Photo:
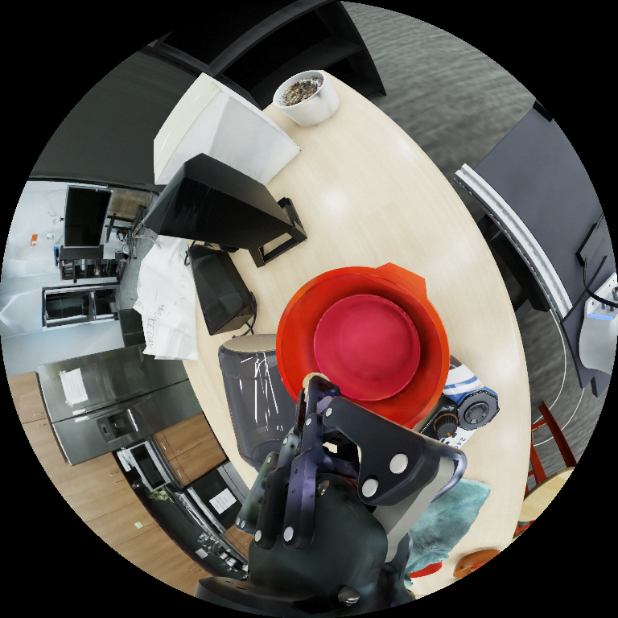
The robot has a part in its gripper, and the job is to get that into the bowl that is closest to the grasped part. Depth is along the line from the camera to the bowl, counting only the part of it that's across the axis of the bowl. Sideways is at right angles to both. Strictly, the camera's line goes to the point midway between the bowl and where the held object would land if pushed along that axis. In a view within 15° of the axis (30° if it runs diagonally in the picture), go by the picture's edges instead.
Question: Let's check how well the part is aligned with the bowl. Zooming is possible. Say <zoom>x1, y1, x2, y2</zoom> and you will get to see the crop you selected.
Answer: <zoom>220, 180, 530, 490</zoom>
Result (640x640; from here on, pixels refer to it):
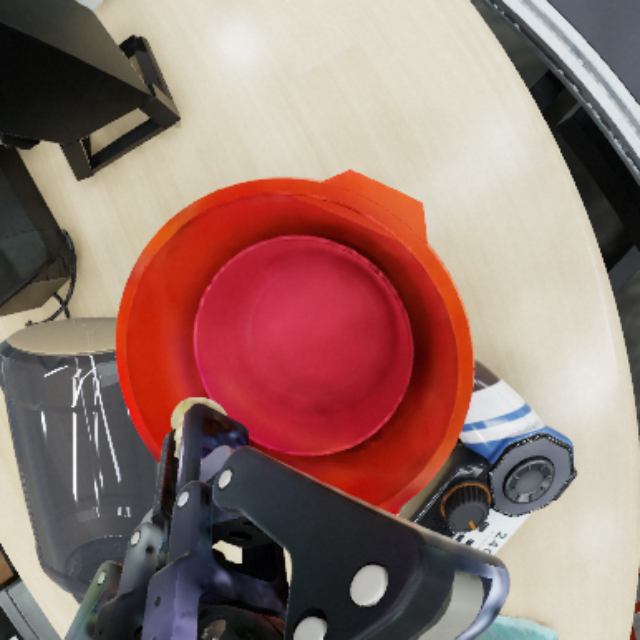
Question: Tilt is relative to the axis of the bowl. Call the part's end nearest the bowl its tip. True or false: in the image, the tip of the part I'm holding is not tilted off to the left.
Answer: False
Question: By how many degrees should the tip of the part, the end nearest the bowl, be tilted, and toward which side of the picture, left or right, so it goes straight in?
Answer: 15° to the right
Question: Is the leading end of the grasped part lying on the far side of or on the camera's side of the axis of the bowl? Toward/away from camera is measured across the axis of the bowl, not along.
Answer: far side
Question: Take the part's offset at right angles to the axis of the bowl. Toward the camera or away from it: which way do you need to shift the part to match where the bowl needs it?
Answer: Toward
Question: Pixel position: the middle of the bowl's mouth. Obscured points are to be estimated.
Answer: (273, 379)
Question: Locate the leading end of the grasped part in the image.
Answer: (200, 422)
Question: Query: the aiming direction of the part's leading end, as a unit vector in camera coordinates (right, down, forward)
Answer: [0.24, -0.20, 0.95]
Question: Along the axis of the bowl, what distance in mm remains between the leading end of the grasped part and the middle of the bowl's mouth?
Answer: 20.5 mm
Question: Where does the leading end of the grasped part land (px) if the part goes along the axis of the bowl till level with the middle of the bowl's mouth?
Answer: (224, 401)
